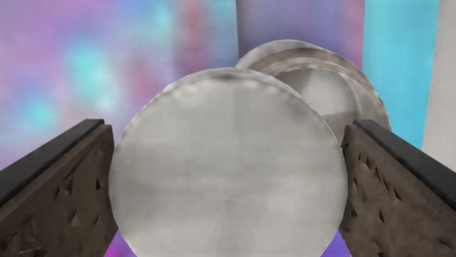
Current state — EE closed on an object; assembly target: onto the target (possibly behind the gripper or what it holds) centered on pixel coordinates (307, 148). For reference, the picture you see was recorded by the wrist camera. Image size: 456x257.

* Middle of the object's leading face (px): (228, 168)
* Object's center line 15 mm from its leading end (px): (227, 197)
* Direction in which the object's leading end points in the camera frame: [0.01, -0.29, 0.96]
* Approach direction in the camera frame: [0.03, -0.30, 0.95]
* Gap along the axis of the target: 9.6 mm
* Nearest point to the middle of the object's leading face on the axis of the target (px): (314, 162)
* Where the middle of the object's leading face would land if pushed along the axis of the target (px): (229, 153)
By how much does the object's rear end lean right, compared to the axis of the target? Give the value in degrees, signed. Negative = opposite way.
1
